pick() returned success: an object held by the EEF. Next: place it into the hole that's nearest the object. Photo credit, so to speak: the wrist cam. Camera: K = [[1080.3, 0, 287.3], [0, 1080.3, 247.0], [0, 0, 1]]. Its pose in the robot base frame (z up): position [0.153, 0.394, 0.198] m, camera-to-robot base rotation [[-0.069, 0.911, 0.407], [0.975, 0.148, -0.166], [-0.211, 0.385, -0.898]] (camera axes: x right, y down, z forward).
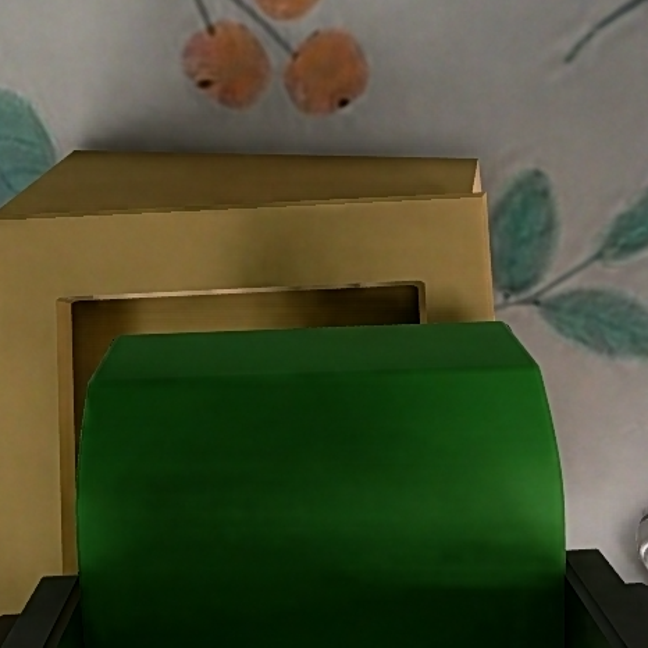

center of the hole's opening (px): (247, 477)
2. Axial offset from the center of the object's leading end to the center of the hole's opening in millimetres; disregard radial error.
Can't tell exactly when looking along the axis: roughly 2 to 22 mm. A side view would settle it.
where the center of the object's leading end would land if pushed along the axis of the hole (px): (316, 503)
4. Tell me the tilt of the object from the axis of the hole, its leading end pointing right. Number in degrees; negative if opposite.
-1
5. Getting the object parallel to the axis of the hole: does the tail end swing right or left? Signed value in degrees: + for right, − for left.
-1
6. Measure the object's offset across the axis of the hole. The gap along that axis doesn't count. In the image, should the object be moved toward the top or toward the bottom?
Top
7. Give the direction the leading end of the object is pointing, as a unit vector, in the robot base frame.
[0.24, -0.19, -0.95]
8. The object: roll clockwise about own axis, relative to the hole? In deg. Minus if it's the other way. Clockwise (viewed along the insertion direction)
1
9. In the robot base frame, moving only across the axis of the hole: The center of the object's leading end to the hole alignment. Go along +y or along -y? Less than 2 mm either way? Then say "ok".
-y
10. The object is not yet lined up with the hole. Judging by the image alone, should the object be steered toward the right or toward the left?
Toward the left
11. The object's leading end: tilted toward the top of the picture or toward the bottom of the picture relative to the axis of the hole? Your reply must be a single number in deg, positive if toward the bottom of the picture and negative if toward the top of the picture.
-16
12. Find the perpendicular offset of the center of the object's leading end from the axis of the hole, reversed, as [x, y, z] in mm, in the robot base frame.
[-2.8, -12.5, 0.3]
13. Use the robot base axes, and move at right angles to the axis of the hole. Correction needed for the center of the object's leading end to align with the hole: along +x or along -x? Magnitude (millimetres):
-x, 2.8 mm
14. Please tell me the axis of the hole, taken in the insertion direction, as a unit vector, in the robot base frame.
[0.50, -0.13, -0.86]
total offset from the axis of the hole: 12.8 mm
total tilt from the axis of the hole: 16°
